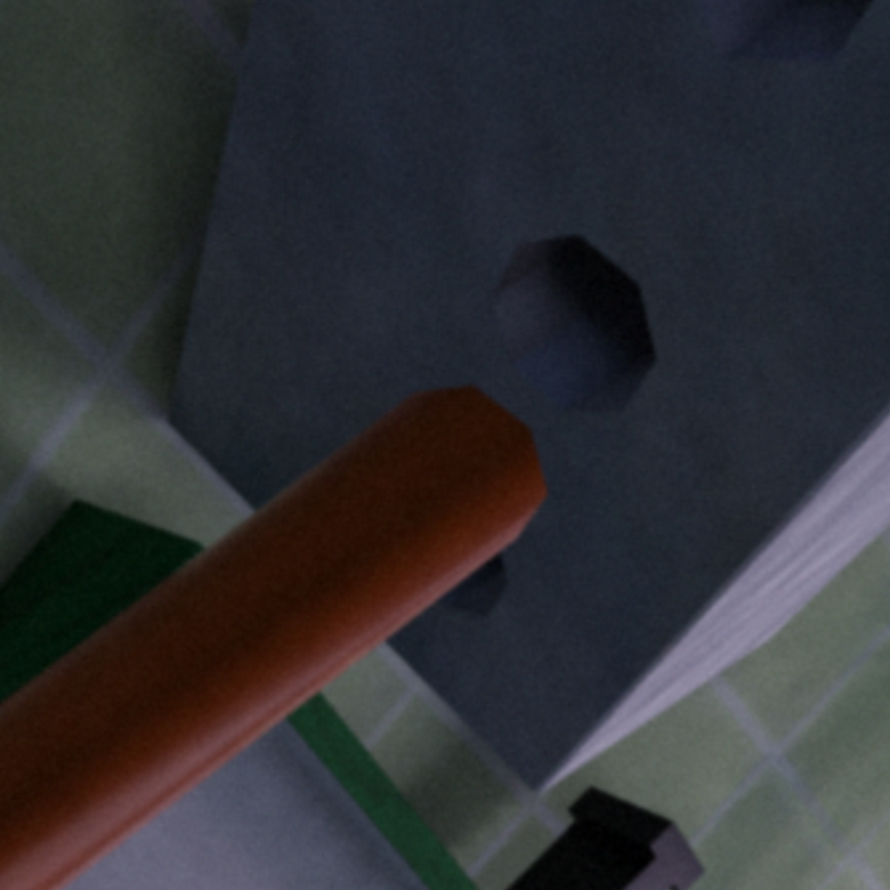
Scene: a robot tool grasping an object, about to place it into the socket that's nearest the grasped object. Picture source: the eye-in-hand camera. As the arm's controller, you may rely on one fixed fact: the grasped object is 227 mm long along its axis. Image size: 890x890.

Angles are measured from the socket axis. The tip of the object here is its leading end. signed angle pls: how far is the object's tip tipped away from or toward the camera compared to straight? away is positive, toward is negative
+7.6°
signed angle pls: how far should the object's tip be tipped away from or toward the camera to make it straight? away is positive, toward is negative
-7.6°
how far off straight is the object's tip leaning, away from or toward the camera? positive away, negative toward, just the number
+7.6°
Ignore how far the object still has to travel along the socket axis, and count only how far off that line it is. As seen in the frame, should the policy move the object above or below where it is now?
Above
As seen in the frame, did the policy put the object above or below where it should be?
Below
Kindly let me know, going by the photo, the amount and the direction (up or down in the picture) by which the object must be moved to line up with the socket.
Up, 5.4 mm
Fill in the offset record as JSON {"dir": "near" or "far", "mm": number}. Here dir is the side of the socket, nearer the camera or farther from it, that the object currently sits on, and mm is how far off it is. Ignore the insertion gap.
{"dir": "near", "mm": 7.1}
